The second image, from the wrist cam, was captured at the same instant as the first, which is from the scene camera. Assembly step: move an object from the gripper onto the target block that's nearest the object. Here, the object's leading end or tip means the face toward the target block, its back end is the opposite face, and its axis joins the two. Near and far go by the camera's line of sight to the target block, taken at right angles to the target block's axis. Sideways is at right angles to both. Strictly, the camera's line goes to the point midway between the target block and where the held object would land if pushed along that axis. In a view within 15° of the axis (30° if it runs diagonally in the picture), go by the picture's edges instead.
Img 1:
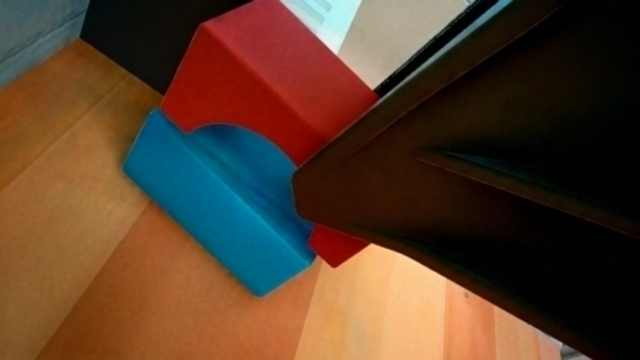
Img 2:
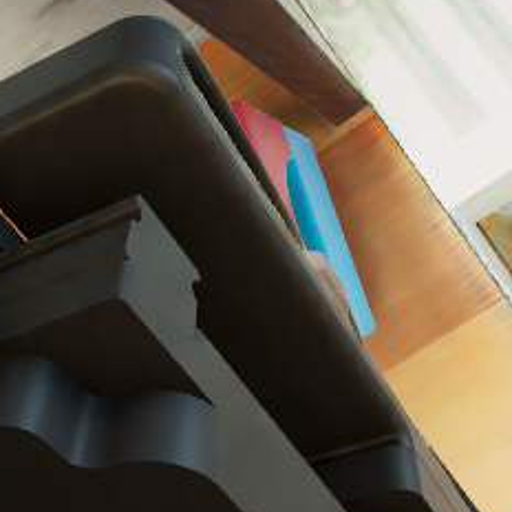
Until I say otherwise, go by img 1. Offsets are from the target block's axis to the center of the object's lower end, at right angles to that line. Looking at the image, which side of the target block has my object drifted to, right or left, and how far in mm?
Right, 2.9 mm

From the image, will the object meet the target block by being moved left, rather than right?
Yes
